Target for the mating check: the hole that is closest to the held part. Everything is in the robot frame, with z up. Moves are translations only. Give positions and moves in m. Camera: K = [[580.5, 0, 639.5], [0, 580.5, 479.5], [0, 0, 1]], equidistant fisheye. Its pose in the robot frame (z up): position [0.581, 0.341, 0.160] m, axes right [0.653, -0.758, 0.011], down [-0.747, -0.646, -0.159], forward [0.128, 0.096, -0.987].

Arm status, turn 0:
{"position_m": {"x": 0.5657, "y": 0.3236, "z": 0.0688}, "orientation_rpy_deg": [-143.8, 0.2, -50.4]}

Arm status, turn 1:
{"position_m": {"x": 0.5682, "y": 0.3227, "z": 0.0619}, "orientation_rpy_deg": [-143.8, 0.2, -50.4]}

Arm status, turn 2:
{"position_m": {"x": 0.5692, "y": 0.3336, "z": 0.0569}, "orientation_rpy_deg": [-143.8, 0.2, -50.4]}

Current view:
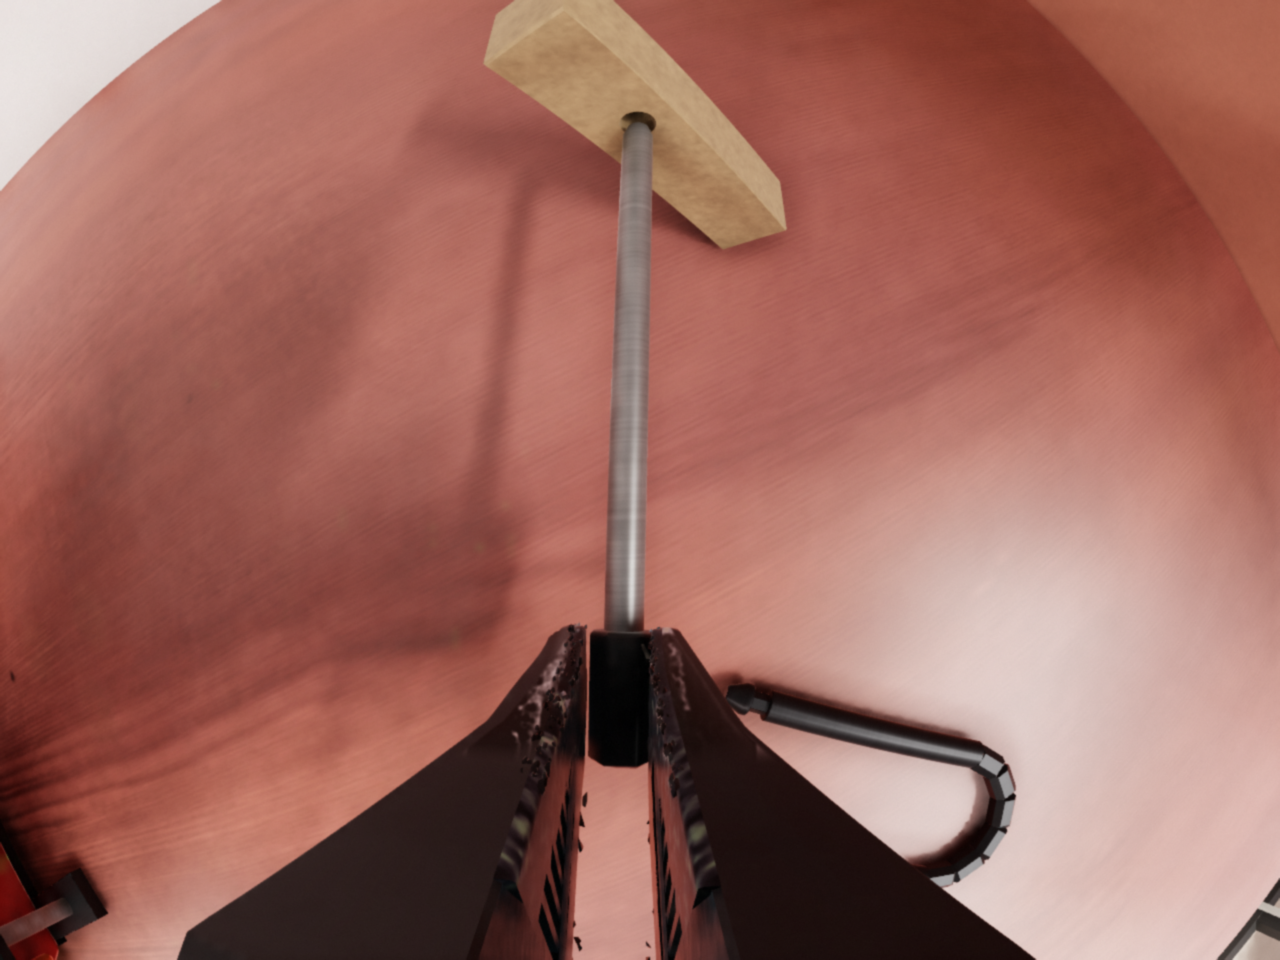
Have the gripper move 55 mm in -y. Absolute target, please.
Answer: {"x": 0.5692, "y": 0.2786, "z": 0.0569}
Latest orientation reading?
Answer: [-143.8, 0.2, -50.4]
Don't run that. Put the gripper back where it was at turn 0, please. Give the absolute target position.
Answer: {"x": 0.5657, "y": 0.3236, "z": 0.0688}
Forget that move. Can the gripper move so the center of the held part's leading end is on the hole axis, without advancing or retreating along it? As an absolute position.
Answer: {"x": 0.5691, "y": 0.3337, "z": 0.0586}
